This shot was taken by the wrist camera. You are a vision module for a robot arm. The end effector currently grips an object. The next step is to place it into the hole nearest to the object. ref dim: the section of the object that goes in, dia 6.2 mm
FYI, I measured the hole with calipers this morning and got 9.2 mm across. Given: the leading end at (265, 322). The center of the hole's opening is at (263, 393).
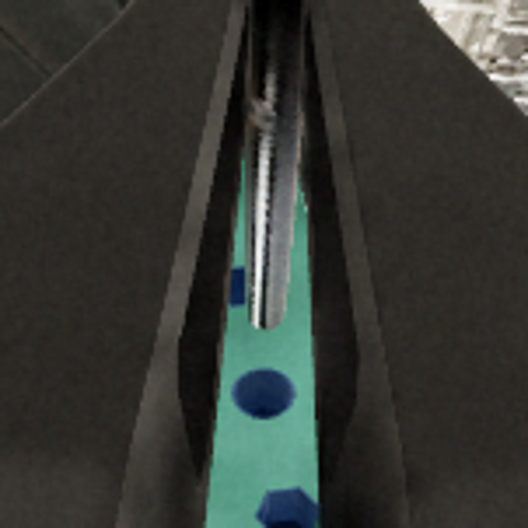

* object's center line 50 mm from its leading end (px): (273, 110)
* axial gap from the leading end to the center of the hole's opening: 20.4 mm
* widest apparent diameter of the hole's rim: 58 px
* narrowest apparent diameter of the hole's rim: 46 px
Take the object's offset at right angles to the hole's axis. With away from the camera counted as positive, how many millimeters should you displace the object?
-2.5 mm
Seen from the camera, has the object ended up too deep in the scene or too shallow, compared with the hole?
Too deep
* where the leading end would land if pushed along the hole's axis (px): (263, 380)
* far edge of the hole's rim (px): (264, 370)
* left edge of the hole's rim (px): (234, 392)
